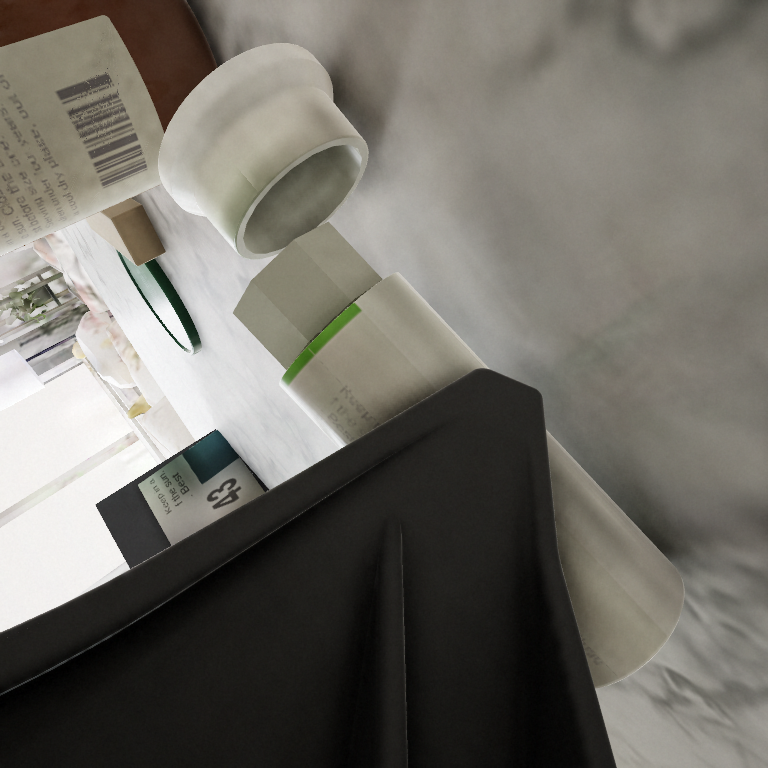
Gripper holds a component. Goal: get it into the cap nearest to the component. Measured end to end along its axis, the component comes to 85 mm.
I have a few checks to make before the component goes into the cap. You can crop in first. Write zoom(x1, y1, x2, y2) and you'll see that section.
zoom(90, 100, 520, 530)
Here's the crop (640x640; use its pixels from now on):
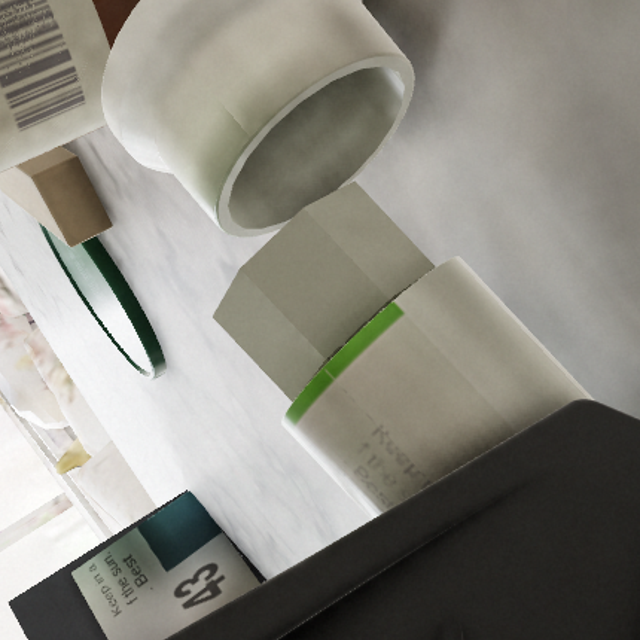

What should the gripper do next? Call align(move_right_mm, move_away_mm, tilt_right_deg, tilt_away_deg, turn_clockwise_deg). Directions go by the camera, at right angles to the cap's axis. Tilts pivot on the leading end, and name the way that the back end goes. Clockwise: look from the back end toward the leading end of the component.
align(10.2, -2.1, -4, -5, 0)

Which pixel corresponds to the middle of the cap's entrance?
[318, 152]

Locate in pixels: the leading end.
[290, 255]

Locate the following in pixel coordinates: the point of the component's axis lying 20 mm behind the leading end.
[406, 379]

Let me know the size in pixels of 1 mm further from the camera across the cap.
3.5

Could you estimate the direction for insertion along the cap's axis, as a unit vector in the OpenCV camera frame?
[-0.63, -0.77, 0.08]

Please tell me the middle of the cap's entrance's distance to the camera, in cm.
10.5 cm

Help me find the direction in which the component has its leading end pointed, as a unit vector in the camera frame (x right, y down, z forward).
[-0.68, -0.73, -0.01]

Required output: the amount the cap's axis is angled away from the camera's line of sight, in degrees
68

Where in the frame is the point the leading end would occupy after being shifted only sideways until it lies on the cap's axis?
[353, 194]

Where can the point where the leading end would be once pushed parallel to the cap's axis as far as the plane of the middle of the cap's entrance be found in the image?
[257, 214]

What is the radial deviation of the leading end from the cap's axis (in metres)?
0.0104

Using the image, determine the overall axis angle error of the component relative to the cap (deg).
6
